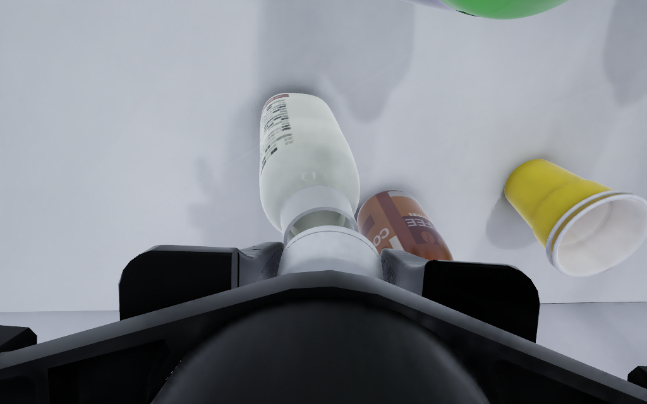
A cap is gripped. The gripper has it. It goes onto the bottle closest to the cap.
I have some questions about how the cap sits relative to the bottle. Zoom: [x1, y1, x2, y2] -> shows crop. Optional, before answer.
[220, 140, 410, 330]
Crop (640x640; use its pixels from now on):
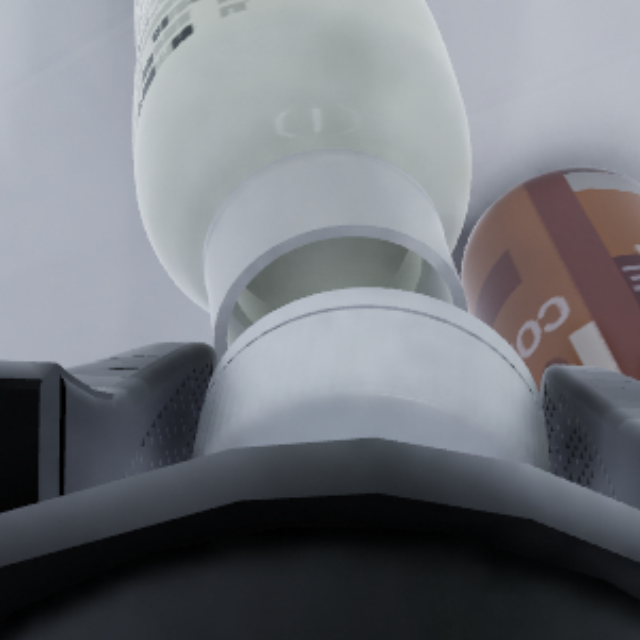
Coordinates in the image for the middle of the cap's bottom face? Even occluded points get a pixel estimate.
[372, 434]
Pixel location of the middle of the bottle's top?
[342, 333]
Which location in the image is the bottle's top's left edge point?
[216, 363]
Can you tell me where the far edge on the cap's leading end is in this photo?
[399, 563]
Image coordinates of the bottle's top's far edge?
[365, 428]
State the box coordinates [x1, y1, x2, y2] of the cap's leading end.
[203, 287, 545, 564]
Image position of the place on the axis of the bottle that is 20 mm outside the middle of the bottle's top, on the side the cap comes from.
[366, 436]
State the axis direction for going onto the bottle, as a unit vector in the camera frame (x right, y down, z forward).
[-0.14, -0.52, 0.84]
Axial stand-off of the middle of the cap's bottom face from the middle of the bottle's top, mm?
23 mm
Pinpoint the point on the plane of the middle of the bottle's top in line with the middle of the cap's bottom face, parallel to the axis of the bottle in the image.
[344, 316]
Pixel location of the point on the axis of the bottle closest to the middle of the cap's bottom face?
[370, 452]
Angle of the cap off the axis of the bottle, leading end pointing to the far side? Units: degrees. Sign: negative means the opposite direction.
6
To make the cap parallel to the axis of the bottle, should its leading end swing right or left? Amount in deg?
left, 11°
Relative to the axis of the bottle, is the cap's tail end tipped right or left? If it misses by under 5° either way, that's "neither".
left
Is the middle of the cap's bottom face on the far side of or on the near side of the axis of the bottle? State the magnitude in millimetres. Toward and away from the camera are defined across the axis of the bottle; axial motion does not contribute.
near side, 3 mm
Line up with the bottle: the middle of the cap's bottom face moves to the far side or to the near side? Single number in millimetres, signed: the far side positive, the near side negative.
3
